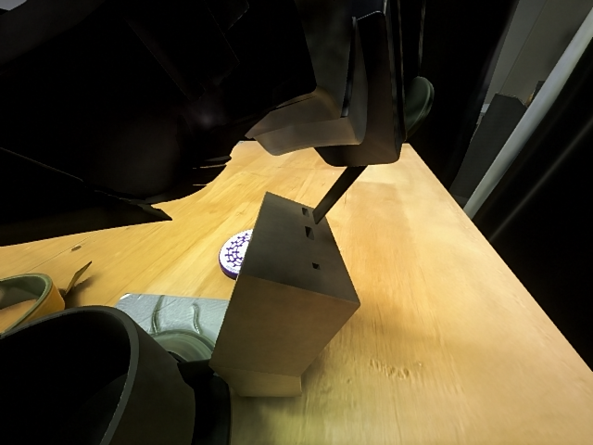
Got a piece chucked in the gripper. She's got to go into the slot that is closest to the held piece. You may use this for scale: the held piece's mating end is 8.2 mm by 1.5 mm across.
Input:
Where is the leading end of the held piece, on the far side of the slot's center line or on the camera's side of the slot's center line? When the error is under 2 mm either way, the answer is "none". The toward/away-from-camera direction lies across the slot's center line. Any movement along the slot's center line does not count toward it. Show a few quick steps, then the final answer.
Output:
Leading end at (313, 218), slot at (309, 232)
Gap along the axis ≈ 7.3 mm
Pushed straight in, it lands at (307, 232)
Its miss has a component of 0.4 px towards the camera
Scale that way ≈ 1.01 px/mm
Offset = 0.4 / 1.01 = 0.4 mm
Answer: none

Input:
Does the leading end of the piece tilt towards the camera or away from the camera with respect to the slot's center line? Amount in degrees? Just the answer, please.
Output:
away, 10 degrees

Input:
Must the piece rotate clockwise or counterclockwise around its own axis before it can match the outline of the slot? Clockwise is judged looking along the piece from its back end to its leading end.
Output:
clockwise

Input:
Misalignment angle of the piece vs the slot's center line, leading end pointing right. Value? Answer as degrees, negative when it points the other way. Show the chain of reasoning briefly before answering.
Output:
Leading end at (313, 218)
50 mm back along its center line: (411, 95)
If it were straight, that would be at (380, 86)
The difference has a component of 29.7 px right
At about 3.47 px/mm, that's 29.7 / 3.47 = 8.6 mm
Its back end leans asin(8.6 / 50) = 10° that way, so its leading end points left
Answer: -10

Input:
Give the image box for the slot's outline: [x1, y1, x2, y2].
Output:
[304, 226, 314, 240]

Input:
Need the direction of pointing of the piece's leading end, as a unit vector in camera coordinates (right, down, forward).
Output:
[-0.47, 0.65, 0.59]

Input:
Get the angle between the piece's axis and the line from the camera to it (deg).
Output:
58 degrees
